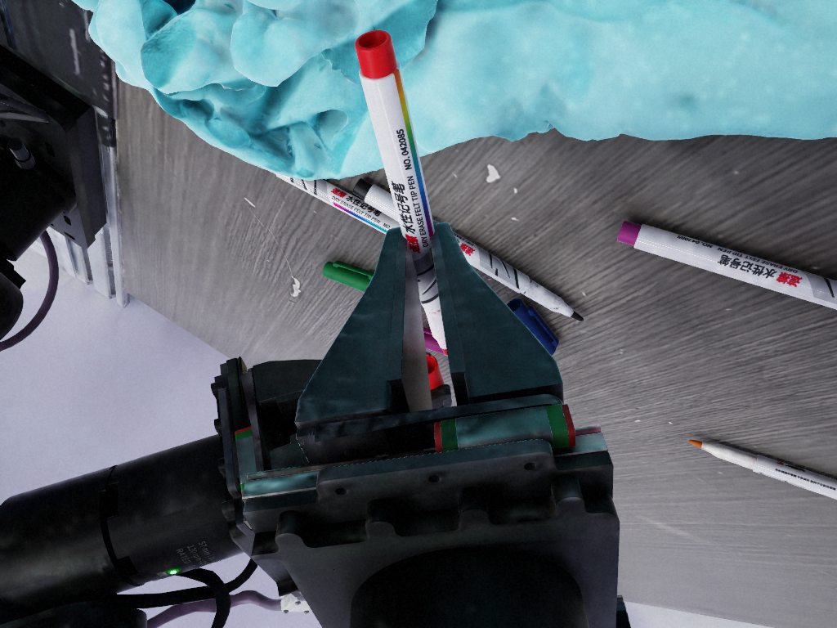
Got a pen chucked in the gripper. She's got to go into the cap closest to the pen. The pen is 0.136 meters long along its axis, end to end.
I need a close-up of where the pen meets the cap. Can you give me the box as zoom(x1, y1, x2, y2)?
zoom(390, 280, 500, 390)
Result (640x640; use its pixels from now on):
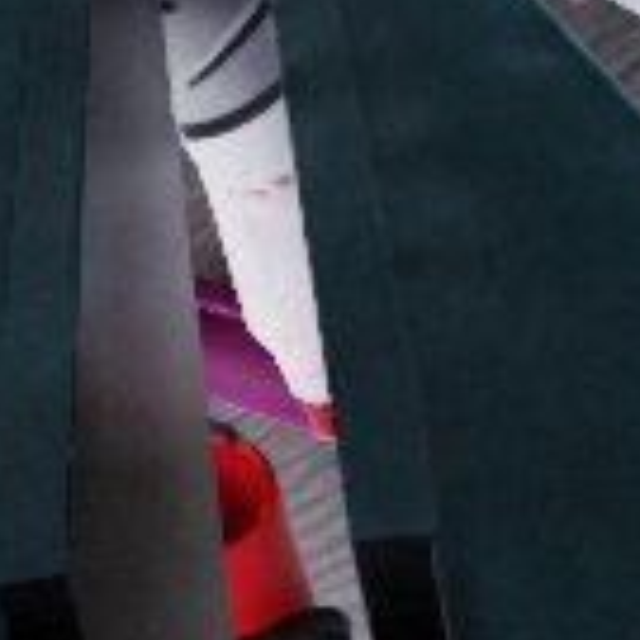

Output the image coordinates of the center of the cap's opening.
[203, 494]

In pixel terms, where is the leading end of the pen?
[334, 433]

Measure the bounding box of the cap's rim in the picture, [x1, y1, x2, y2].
[141, 440, 265, 548]

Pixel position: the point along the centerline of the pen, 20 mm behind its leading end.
[295, 269]

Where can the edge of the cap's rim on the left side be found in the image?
[141, 510]

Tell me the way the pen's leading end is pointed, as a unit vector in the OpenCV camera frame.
[0.16, 0.59, 0.79]

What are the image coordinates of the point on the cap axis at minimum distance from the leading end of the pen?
[189, 448]

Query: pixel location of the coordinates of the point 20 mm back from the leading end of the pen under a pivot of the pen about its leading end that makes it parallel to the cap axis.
[294, 267]

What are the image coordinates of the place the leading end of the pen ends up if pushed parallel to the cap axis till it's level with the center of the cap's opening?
[345, 480]

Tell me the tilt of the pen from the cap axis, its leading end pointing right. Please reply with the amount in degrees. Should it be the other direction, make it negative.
0
